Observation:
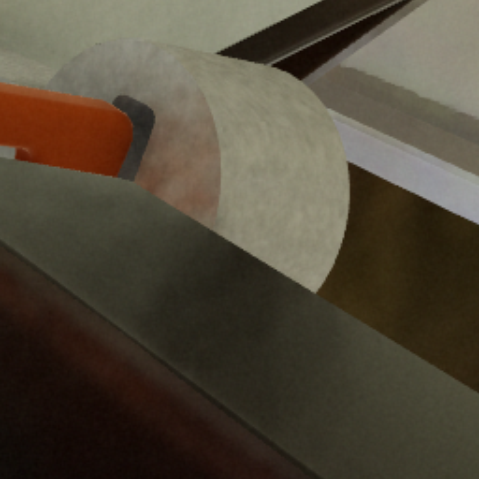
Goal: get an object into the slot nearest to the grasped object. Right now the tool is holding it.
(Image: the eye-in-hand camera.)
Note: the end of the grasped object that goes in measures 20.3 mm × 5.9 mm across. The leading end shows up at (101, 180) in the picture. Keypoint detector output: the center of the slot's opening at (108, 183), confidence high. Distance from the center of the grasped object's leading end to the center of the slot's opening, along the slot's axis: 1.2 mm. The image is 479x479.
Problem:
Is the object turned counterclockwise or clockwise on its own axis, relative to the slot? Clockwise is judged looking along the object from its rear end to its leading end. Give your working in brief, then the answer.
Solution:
Across its leading end, its midline runs from (73, 243) to (129, 115)
Matched to the slot, that would run from (77, 246) to (125, 113)
So it's rolled about 5° clockwise
Final answer: Clockwise
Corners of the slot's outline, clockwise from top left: (116, 90), (159, 111), (99, 277), (60, 251)
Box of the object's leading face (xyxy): [59, 105, 145, 255]
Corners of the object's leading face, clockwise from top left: (114, 105), (145, 126), (88, 255), (59, 232)
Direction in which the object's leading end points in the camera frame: [0.75, 0.07, 0.65]
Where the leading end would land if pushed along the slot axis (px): (107, 181)
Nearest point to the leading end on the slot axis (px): (101, 182)
